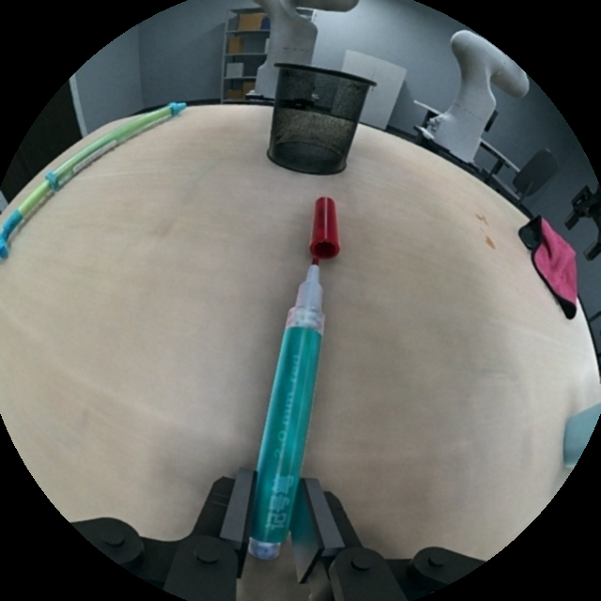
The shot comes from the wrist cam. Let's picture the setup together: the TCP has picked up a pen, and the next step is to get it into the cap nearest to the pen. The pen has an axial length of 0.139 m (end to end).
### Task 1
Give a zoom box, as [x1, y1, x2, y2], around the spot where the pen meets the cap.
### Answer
[260, 220, 360, 320]
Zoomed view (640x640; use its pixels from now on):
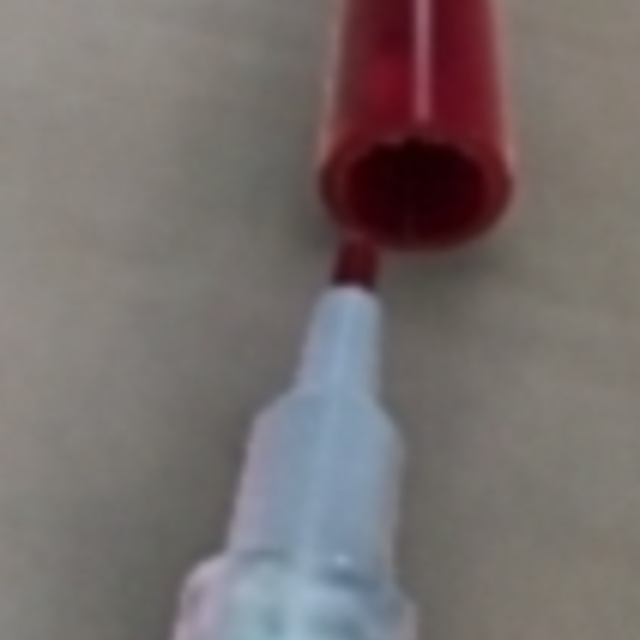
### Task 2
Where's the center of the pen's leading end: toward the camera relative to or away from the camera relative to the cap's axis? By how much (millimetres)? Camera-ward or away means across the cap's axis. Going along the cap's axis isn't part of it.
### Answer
1 mm toward
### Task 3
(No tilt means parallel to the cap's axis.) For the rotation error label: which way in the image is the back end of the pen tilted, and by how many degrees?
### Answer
Left, 5°
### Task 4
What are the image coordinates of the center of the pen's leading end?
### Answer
(360, 243)
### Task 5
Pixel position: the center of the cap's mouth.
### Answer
(415, 191)
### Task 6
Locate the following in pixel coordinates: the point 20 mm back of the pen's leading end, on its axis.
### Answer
(328, 439)
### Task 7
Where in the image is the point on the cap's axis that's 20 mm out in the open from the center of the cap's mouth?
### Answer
(412, 378)
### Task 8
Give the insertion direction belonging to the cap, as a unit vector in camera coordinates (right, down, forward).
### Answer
[0.08, -0.86, 0.50]
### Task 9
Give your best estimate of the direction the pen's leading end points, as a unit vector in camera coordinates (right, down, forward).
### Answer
[0.16, -0.84, 0.52]
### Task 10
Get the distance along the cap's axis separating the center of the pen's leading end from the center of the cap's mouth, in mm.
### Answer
7
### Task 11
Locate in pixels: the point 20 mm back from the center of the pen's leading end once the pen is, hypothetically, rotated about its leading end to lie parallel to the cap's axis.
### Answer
(350, 445)
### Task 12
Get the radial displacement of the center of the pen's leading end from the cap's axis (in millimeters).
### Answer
4
